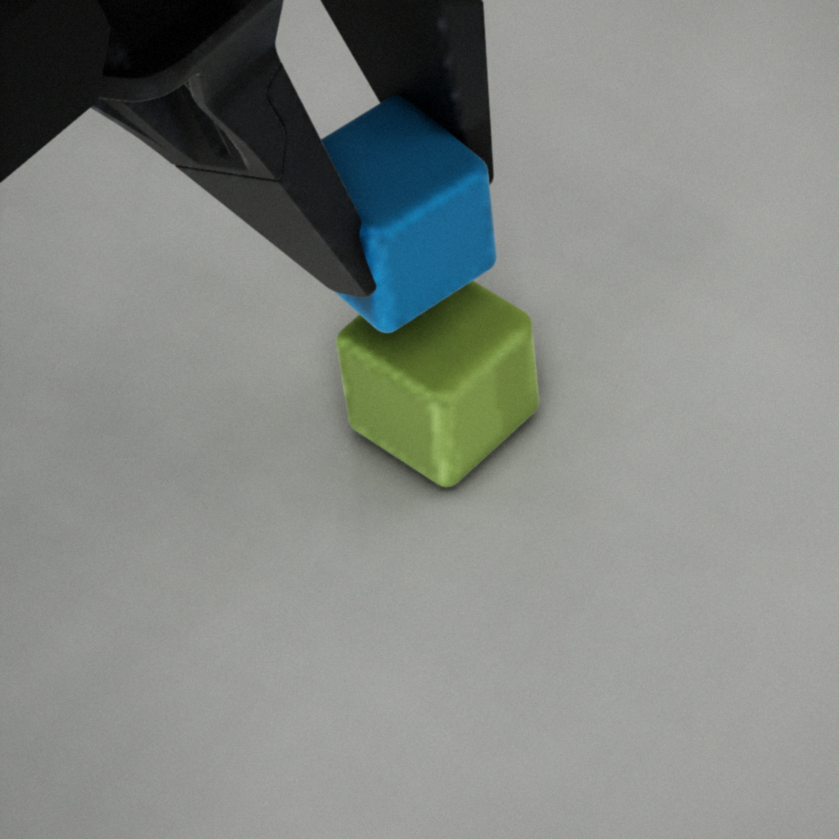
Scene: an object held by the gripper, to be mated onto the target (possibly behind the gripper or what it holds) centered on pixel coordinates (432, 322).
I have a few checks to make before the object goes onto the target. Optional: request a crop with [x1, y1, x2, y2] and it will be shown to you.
[200, 60, 680, 540]
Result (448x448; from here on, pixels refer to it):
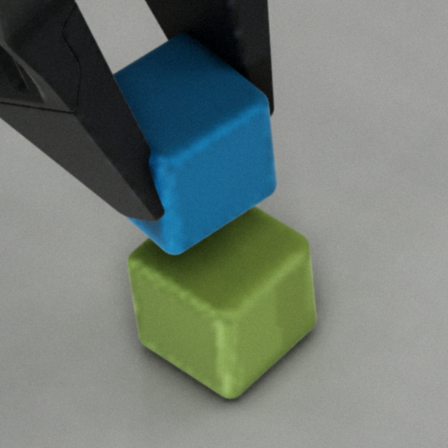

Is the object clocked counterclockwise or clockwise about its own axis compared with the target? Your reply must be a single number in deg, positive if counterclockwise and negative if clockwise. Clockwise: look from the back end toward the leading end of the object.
-9

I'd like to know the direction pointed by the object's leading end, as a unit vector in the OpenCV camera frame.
[0.09, 0.65, 0.75]

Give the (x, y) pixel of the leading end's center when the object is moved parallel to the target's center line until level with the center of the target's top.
x=191, y=230

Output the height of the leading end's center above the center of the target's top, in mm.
10.6 mm

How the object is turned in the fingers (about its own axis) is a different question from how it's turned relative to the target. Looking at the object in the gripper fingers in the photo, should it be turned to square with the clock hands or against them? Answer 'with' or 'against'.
against

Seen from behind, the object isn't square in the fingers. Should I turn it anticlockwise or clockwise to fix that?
anticlockwise

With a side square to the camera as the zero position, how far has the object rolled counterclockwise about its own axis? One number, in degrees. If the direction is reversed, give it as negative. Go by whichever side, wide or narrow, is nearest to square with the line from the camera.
33

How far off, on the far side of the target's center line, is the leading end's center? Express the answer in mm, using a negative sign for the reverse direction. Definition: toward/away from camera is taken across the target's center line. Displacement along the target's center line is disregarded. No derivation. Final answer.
4.6

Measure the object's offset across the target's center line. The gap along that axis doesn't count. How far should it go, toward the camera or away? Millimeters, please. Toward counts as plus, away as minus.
+4.6 mm

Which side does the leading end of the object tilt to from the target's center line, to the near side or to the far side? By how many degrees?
0°

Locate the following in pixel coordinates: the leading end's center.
x=186, y=192

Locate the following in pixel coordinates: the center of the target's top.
x=216, y=245

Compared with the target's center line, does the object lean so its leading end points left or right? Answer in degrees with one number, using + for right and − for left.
0

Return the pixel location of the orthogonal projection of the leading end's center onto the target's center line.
x=212, y=207

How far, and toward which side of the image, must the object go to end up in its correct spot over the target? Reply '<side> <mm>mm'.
right 4.4mm

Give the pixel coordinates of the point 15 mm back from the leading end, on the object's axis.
x=178, y=136
